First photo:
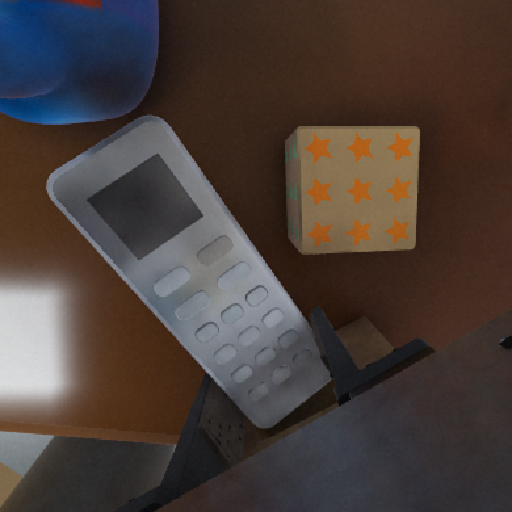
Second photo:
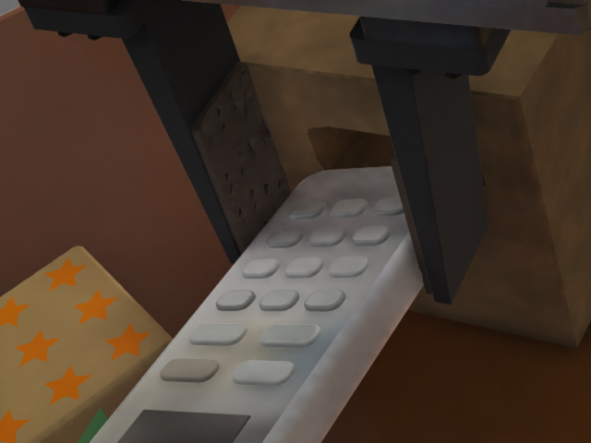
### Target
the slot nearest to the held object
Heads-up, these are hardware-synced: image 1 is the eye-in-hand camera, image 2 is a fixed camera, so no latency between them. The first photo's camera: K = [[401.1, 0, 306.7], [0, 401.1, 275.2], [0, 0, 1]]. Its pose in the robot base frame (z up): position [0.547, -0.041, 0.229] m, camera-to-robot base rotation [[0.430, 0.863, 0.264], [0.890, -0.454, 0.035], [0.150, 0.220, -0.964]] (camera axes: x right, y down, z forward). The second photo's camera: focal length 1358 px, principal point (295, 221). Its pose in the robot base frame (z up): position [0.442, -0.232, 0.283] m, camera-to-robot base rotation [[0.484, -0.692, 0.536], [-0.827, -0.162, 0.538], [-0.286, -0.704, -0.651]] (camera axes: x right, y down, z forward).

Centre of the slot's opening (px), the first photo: (302, 406)
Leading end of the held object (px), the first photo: (299, 395)
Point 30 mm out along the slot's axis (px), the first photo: (273, 354)
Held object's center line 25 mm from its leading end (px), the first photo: (271, 361)
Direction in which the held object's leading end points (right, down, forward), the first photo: [0.48, 0.75, 0.45]
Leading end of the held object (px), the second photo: (392, 185)
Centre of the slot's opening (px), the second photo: (395, 164)
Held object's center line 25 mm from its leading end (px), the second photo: (352, 241)
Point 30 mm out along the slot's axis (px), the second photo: (341, 247)
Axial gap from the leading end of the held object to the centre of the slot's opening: 3 mm
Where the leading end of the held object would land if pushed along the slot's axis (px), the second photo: (398, 176)
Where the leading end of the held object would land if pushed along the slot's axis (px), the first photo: (302, 401)

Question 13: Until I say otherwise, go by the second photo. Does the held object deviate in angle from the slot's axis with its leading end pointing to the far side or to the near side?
Far side

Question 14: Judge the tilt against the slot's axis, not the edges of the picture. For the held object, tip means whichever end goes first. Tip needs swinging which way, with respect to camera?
Toward the camera.

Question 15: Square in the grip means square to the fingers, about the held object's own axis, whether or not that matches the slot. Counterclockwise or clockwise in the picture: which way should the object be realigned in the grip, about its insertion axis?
clockwise

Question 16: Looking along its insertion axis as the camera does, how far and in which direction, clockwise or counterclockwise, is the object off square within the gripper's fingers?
It's 11.7° counterclockwise off square in the fingers.

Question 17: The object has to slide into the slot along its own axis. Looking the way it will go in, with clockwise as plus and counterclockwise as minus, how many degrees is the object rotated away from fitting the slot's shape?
-9.1°

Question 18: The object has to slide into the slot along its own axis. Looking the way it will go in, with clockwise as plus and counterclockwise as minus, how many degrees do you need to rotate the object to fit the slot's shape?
+9.1°

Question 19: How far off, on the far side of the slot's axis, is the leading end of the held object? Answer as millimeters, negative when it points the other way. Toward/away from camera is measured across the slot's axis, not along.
4

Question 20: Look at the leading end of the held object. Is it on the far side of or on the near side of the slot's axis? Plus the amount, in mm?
Far side, 4 mm

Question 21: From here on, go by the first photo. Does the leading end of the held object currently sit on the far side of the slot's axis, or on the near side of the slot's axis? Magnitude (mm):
Far side, 4 mm

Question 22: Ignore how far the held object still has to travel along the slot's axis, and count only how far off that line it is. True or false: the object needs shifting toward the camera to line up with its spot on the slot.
True

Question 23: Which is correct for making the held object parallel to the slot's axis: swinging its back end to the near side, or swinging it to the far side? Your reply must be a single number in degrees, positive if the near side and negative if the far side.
-10.3

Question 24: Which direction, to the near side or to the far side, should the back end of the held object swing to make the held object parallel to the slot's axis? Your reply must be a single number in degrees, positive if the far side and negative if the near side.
10.3
